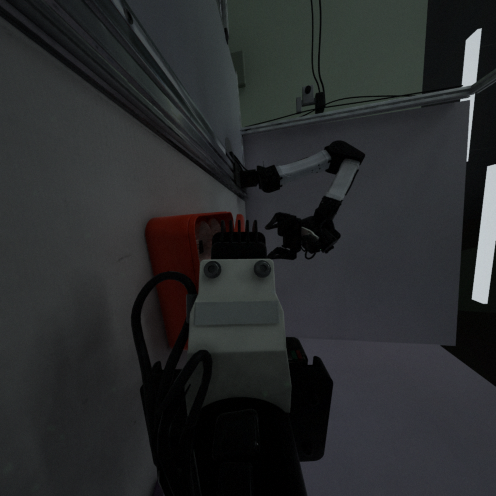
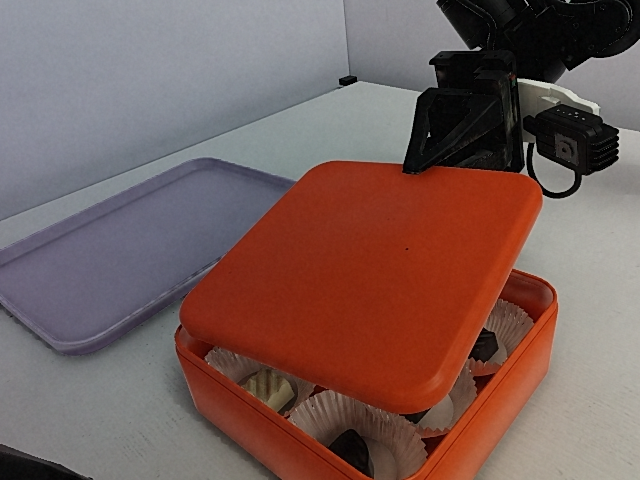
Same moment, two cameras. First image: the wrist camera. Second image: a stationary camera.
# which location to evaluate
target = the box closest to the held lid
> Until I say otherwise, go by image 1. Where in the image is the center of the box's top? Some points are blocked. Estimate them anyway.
(225, 267)

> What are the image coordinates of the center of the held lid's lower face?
(237, 280)

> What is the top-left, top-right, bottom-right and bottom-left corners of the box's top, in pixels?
(191, 215), (232, 211), (240, 291), (213, 359)

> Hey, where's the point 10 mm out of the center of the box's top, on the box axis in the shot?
(230, 267)

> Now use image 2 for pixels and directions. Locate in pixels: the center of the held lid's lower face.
(360, 257)

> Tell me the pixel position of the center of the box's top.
(362, 310)

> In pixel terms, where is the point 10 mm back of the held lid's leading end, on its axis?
(356, 245)

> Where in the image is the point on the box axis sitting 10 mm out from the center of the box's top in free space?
(361, 298)

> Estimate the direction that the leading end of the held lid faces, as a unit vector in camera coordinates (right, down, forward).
[0.29, 0.76, 0.58]

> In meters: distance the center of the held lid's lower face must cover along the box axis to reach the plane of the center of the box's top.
0.024 m

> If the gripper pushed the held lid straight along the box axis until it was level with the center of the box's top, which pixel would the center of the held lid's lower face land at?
(363, 286)

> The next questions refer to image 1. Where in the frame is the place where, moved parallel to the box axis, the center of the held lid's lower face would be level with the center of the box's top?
(222, 281)

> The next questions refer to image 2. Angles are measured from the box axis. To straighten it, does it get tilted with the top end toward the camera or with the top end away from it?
Top away

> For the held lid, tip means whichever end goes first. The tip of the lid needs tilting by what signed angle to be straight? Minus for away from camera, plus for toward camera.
+5°

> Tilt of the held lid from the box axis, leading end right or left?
right

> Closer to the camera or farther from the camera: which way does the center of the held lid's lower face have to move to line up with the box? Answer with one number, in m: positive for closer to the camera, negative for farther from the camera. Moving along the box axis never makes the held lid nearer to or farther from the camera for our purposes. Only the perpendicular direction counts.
0.025

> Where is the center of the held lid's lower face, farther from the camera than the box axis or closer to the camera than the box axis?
farther

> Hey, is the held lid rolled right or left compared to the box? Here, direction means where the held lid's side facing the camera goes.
right

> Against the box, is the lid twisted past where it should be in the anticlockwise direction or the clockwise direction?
anticlockwise

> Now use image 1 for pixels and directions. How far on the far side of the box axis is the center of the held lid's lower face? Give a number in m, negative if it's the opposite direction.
-0.012

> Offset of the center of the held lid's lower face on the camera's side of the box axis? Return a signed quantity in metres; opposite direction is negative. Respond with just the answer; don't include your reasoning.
0.012
